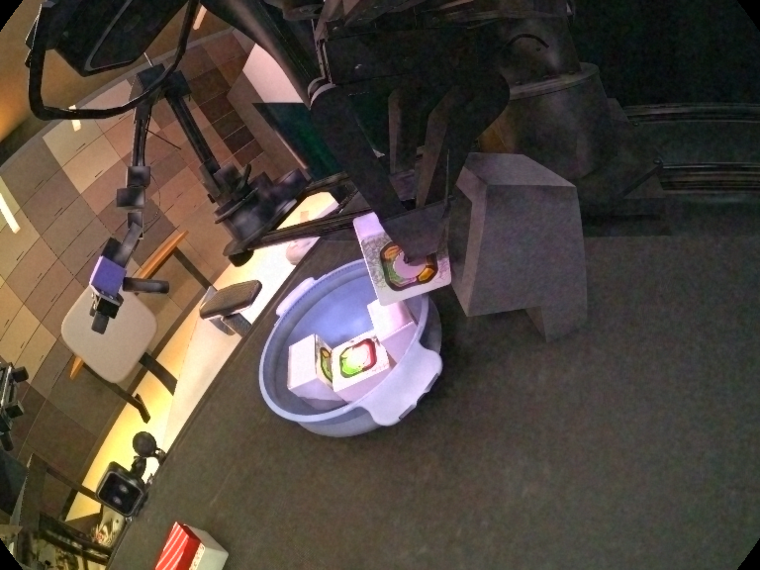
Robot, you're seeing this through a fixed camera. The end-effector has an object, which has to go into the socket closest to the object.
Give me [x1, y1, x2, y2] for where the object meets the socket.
[300, 120, 500, 320]
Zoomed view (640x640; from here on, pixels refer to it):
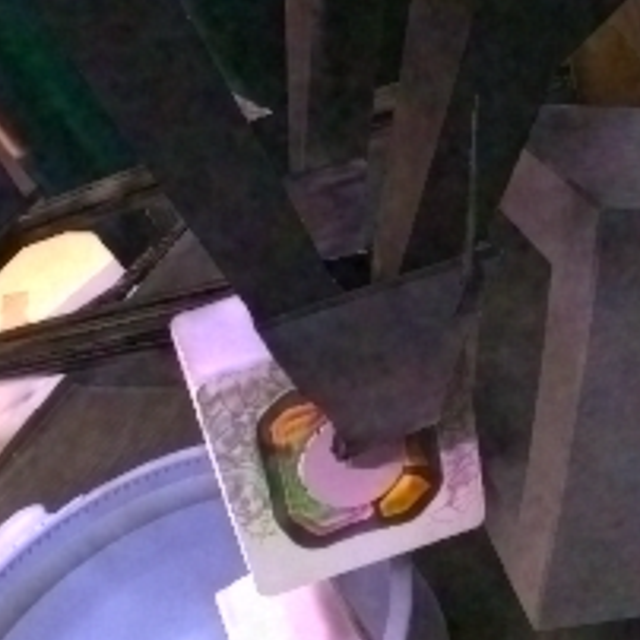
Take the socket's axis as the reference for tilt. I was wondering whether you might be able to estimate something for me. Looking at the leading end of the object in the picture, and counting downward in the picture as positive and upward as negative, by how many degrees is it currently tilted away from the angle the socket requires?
-13°
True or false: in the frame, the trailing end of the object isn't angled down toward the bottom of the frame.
False
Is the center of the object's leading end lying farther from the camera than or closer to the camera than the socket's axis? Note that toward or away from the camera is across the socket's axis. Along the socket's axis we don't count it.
farther
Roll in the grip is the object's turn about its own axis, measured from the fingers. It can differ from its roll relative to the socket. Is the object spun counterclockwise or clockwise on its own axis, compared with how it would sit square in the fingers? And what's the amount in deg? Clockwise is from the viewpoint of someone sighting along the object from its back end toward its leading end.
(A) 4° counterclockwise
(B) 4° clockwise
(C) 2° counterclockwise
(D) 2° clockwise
A
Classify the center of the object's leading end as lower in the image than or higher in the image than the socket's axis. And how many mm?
lower, 2.6 mm
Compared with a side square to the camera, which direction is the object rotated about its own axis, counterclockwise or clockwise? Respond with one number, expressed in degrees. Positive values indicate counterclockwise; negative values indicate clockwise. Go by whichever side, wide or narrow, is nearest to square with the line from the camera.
-34
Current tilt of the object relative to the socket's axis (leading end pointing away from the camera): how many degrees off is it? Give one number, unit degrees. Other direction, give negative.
-1
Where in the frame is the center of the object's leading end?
(446, 385)
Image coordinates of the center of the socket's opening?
(505, 363)
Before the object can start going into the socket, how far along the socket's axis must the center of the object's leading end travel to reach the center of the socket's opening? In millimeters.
6.1 mm
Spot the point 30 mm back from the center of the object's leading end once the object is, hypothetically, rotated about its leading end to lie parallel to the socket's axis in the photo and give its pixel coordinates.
(249, 402)
